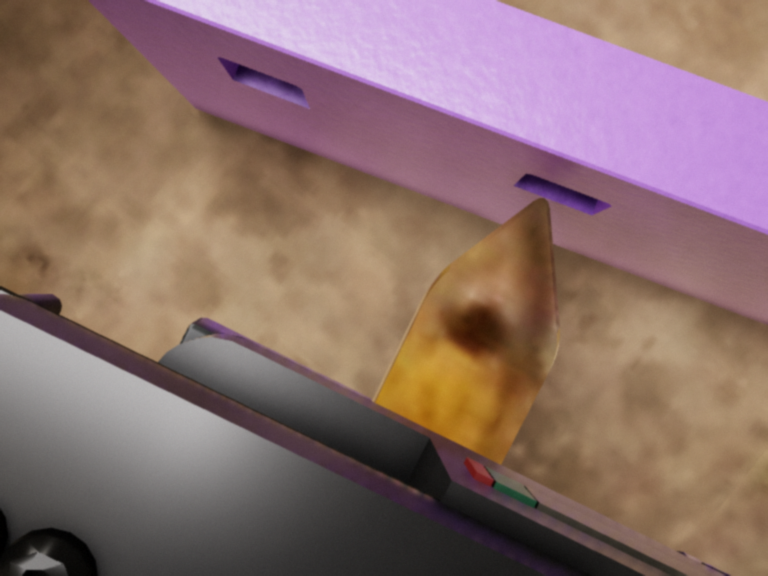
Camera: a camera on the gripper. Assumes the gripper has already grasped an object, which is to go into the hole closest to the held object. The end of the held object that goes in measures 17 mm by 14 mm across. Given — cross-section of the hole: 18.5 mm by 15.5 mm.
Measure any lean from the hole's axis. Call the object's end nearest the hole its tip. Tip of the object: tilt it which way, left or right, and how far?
4° to the left
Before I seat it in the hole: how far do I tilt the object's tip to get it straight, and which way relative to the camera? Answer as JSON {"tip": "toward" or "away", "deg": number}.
{"tip": "toward", "deg": 8}
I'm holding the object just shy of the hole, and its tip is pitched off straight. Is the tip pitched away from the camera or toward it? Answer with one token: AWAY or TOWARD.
AWAY
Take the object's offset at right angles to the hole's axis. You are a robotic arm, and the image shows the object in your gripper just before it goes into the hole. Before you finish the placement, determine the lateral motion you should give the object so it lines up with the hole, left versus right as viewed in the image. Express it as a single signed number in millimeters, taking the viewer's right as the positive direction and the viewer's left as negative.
+4 mm
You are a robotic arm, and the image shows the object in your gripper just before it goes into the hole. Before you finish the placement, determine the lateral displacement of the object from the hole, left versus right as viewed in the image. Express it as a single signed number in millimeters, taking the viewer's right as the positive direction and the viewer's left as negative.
-4 mm
